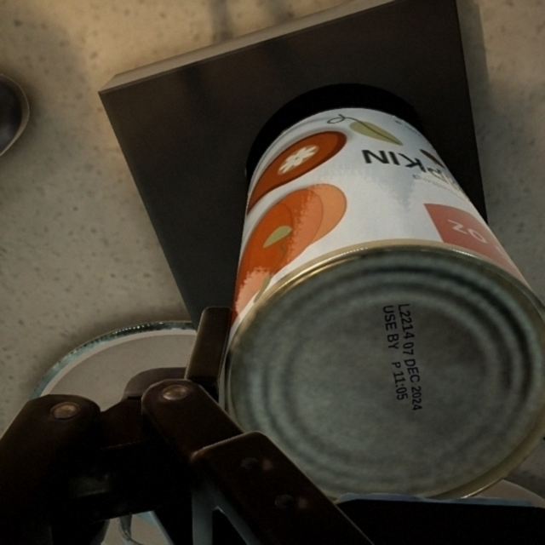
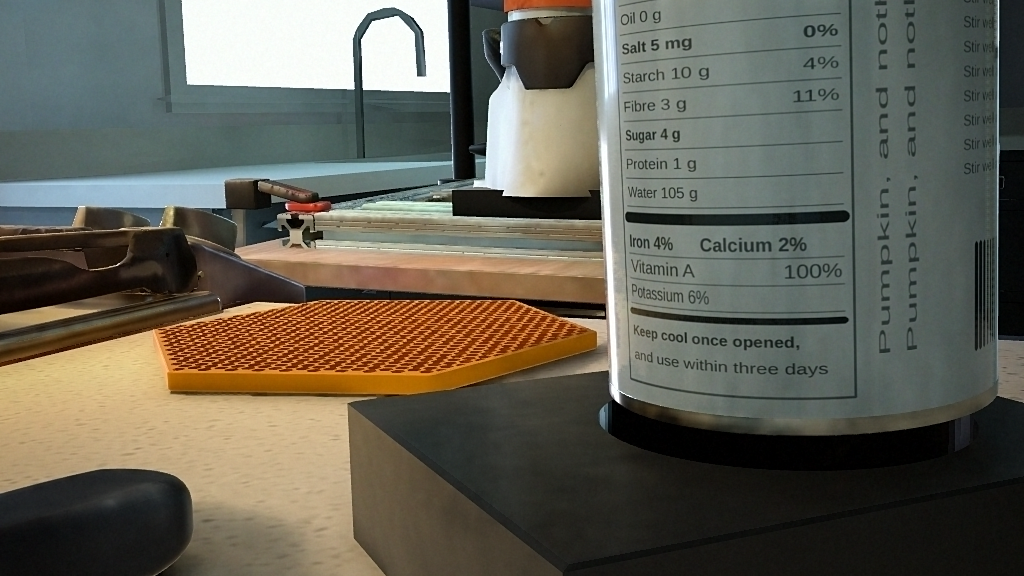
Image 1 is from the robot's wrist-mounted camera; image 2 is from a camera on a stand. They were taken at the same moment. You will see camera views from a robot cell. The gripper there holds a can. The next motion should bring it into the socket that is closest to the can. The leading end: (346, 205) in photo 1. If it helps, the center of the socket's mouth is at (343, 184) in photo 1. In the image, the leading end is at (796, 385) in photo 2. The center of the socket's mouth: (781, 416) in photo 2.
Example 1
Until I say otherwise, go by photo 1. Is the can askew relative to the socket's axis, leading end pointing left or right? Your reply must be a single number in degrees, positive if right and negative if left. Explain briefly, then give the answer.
Leading end at (346, 205)
50 mm back along its center line: (361, 267)
If it were straight, that would be at (366, 267)
The difference has a component of 4.8 px left
At about 3.35 px/mm, that's 4.8 / 3.35 = 1.4 mm
Its back end leans asin(1.4 / 50) = 2° that way, so its leading end points right
So: 2
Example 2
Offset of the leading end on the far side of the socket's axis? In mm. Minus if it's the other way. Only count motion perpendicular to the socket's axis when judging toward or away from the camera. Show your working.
Photo 1: leading end at (346, 205), socket at (343, 184)
Photo 2: leading end at (796, 385), socket at (781, 416)
Let g be the gap along the axis, d the offset away from photo 1's camera, and s the offset to the right in photo 1
s ≈ -1.1 mm
In photo 1 it looks 7.9 mm out along the axis: 0.36 g + 0.93 d + 0.01 s = 7.9
In photo 2 it looks 6.1 mm out along the axis: 0.97 g - 0.19 d + 0.16 s = 6.1
Solving: g = 7.6 mm, d = 5.6 mm
So: 5.6
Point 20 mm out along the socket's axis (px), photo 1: (349, 203)
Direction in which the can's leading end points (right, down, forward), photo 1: [0.01, -0.47, 0.88]
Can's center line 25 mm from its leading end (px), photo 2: (793, 259)
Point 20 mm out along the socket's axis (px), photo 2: (782, 319)
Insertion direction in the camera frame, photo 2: [0.03, 0.99, 0.14]
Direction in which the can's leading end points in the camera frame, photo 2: [0.06, 0.99, 0.14]
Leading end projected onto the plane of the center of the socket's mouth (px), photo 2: (795, 422)
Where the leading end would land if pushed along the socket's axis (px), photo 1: (344, 198)
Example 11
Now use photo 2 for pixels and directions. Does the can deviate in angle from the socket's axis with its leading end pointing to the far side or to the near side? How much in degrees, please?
1° to the far side
